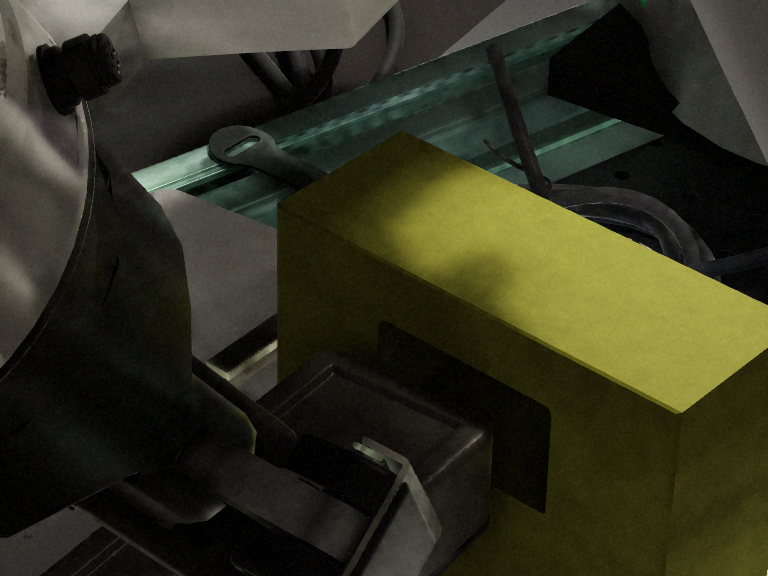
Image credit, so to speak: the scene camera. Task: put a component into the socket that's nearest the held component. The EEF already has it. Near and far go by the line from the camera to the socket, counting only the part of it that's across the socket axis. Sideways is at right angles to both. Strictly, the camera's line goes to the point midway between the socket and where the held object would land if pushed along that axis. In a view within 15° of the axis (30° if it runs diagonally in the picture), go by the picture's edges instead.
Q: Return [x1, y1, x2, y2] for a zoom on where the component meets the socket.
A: [230, 146, 660, 576]
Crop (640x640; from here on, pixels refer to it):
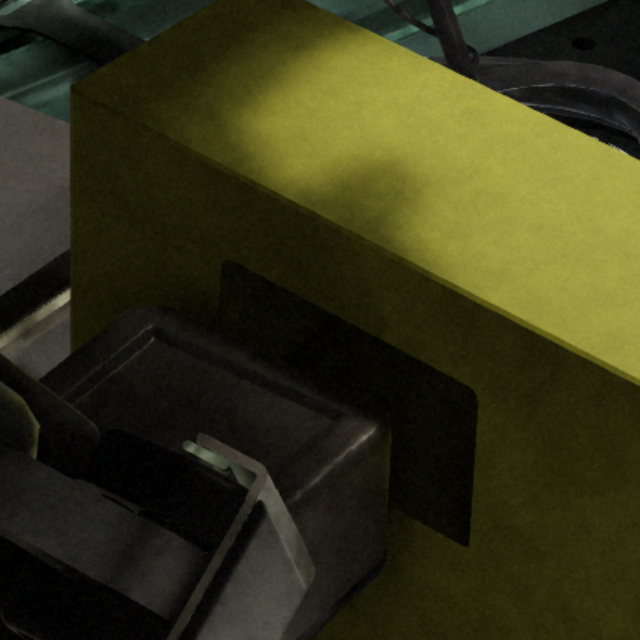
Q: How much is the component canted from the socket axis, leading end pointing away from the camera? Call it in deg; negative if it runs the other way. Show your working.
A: If it were straight, the component would be seen about 53° from end-on
It's seen about 51° from end-on
Its rear end leans 53 - 51 = 2° closer to the camera, so its leading end points farther from the camera
Answer: +2
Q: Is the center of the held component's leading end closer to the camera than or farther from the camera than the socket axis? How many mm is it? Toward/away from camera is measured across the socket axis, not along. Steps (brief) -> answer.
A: Leading end at (272, 418), socket at (341, 399)
Gap along the axis ≈ 3.8 mm
Pushed straight in, it lands at (288, 407)
Its miss has a component of 47.9 px farther from the camera
Scale that way ≈ 3.98 px/mm
Offset = 47.9 / 3.98 = 12.0 mm
Answer: 12.0 mm farther
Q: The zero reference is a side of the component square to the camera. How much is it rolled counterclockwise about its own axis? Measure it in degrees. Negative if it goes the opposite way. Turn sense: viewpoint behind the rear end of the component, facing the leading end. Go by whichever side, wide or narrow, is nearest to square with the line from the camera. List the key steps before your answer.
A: Across its leading end, its midline runs from (157, 365) to (391, 473)
Square to the camera, that would run from (177, 310) to (367, 526)
So it's rolled about 35° counterclockwise
Answer: +35
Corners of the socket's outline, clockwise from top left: (216, 252), (480, 392), (468, 549), (213, 406)
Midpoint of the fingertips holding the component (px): (64, 611)
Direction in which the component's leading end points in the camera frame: [0.59, -0.48, 0.65]
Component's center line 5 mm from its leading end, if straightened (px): (251, 432)
